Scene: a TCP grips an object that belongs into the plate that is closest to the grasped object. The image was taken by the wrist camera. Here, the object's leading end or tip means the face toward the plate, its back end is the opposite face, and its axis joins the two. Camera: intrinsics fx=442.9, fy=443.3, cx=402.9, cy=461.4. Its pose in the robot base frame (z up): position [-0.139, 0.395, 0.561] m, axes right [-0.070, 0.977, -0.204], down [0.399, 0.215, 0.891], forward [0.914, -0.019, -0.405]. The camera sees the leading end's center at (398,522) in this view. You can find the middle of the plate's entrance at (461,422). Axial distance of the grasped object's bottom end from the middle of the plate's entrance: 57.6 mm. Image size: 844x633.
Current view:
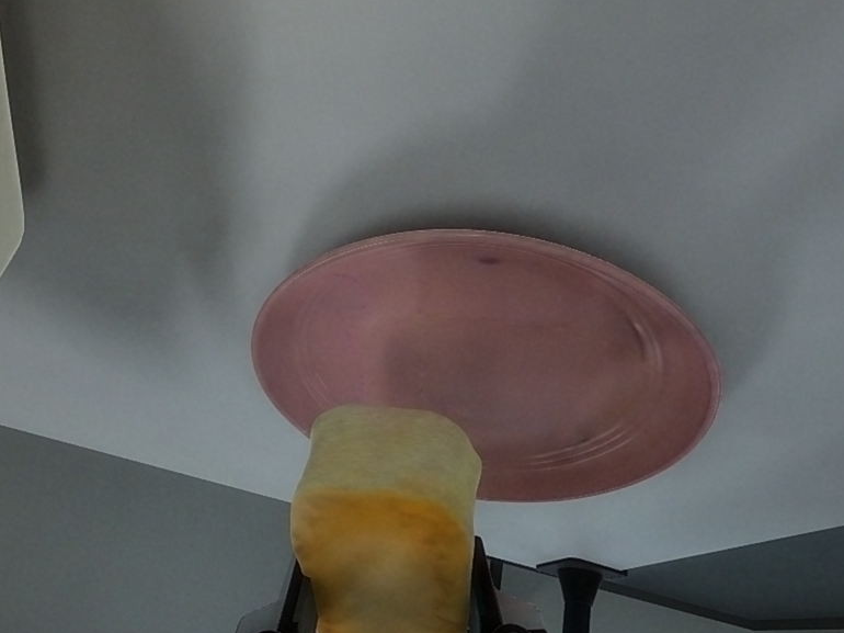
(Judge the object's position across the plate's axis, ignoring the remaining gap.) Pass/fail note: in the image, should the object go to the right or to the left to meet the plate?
To the right
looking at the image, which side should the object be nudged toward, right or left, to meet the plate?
right
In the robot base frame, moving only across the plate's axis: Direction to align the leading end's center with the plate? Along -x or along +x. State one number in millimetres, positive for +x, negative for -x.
11.6
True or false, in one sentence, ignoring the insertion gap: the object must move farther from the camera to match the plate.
True, it must move farther from the camera.
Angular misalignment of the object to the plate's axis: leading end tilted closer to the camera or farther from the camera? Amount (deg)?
Farther, 27.3°
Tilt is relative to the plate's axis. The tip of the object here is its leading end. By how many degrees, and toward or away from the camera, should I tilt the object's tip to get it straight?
27.3 degrees, toward the camera.
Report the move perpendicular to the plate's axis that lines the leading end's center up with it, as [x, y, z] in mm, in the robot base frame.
[11.6, 19.0, 0.0]
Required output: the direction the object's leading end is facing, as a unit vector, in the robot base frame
[0.46, 0.05, -0.89]
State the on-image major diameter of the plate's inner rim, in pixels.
458 px
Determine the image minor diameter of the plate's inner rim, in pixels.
252 px
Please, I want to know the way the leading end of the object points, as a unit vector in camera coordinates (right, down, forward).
[0.20, -0.60, 0.78]
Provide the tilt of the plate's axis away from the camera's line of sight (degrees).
59.7°
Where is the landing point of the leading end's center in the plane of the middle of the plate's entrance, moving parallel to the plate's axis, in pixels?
(425,400)
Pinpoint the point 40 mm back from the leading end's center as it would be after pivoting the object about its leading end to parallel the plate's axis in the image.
(375,627)
